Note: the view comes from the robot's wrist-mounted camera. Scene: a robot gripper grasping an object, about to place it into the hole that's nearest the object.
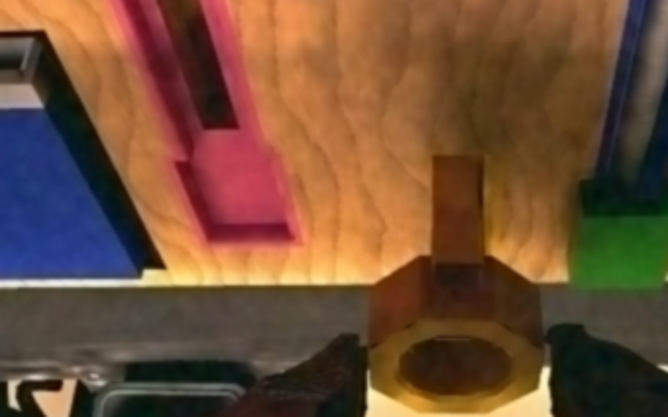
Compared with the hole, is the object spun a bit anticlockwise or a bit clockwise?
clockwise
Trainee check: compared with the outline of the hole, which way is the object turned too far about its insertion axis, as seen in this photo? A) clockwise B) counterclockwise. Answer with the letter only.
A
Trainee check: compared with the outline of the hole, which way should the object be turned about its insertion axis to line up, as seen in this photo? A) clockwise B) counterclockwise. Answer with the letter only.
B
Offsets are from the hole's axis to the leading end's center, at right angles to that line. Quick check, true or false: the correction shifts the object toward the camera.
False
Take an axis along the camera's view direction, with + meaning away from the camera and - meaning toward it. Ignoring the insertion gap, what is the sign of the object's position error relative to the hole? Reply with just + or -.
-
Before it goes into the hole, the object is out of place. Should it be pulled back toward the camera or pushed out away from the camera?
Pushed out
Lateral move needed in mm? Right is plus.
2.4 mm
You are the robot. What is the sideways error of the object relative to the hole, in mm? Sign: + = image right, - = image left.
-2.4 mm
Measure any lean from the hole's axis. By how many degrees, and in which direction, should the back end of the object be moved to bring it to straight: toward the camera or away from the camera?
9°, away from the camera
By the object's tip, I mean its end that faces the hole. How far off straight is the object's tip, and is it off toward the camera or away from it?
9°, away from the camera
